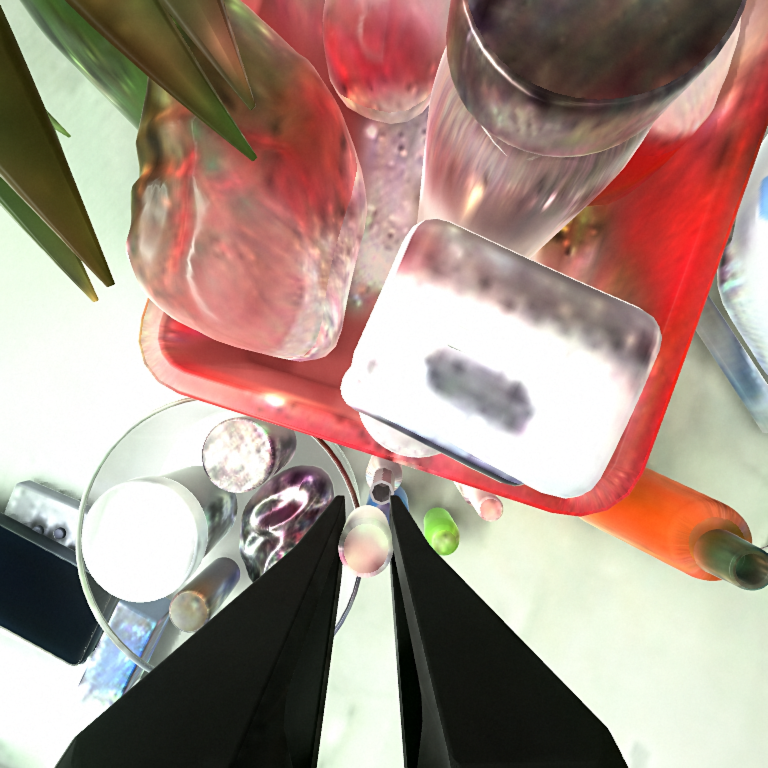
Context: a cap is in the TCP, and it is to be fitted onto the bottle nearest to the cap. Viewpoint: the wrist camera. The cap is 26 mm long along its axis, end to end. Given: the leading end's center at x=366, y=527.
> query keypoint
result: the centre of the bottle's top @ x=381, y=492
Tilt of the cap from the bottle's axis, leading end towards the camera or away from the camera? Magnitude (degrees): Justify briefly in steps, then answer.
Leading end at x=366, y=527
20 mm back along its center line: x=366, y=542
If it were straight, that would be at x=360, y=558
The difference has a component of 15.6 px towards the camera
At about 3.16 px/mm, that's 15.6 / 3.16 = 4.9 mm
Its back end leans asin(4.9 / 20) = 14° that way, so its leading end points away from the camera
Final answer: Away, 14°
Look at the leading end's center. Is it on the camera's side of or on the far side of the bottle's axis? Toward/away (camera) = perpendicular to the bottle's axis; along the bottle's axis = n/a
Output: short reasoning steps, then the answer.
Leading end at x=366, y=527, bottle at x=381, y=492
Gap along the axis ≈ 35.3 mm
Pushed straight on, it lands at x=373, y=494
Its miss has a component of 3.3 px away from the camera
Scale that way ≈ 1.98 px/mm
Offset = 3.3 / 1.98 = 1.7 mm
Final answer: Far side
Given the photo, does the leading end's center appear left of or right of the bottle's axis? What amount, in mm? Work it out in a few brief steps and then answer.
Leading end at x=366, y=527, bottle at x=381, y=492
Gap along the axis ≈ 35.3 mm
Pushed straight on, it lands at x=373, y=494
Its miss has a component of 7.3 px left
Scale that way ≈ 1.98 px/mm
Offset = 7.3 / 1.98 = 3.7 mm
Final answer: Left, 3.7 mm
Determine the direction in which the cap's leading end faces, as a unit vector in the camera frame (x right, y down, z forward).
[-0.05, 0.25, 0.97]
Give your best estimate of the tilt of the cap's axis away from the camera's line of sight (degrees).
12°
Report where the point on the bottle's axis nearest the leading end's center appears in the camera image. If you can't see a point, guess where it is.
x=377, y=525
